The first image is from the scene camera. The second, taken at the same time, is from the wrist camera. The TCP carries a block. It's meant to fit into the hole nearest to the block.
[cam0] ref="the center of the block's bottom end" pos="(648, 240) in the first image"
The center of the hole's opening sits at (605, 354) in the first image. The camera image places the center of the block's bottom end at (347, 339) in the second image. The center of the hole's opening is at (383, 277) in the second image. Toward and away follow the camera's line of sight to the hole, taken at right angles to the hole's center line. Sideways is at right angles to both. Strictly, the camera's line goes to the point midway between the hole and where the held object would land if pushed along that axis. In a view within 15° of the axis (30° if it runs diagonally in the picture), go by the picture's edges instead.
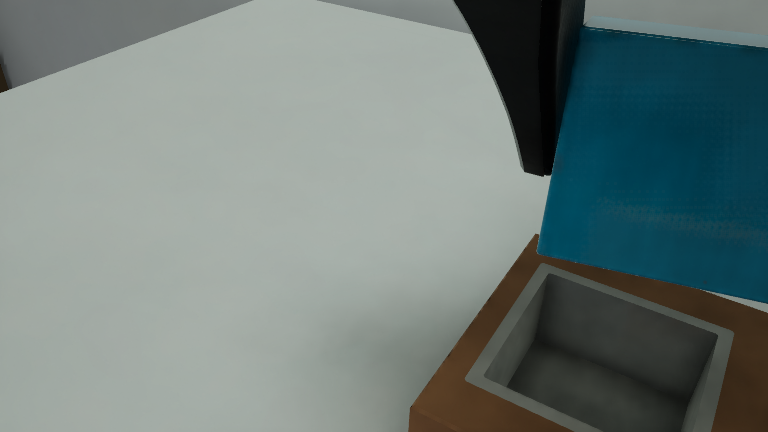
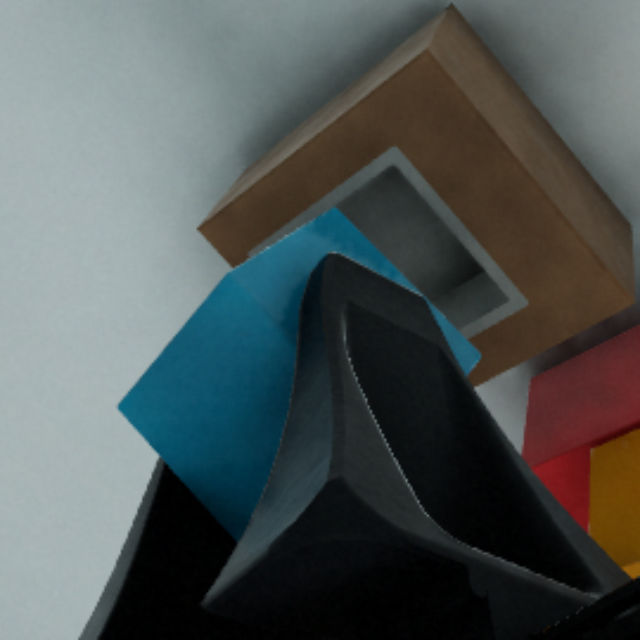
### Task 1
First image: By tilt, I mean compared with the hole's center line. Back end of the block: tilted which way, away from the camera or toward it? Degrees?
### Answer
Away from the camera, 14°
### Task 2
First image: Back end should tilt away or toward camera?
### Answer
toward
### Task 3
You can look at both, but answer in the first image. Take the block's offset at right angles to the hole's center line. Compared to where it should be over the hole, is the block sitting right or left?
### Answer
right
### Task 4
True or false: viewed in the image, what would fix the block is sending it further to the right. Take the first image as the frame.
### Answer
False
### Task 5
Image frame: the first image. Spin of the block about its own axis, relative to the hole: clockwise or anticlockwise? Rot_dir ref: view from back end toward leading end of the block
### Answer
anticlockwise
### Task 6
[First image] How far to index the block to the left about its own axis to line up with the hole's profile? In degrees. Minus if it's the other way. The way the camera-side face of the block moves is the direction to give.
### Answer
+12
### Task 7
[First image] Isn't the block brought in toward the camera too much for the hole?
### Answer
No
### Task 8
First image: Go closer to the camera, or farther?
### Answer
Closer.
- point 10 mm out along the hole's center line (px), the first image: (615, 321)
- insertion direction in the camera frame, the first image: [-0.02, 0.82, 0.57]
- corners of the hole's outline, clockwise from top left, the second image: (263, 256), (393, 162), (510, 300), (373, 378)
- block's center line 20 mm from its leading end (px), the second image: (301, 381)
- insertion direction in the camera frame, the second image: [0.29, -0.46, 0.84]
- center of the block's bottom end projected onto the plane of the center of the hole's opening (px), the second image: (378, 266)
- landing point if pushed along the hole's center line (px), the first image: (614, 348)
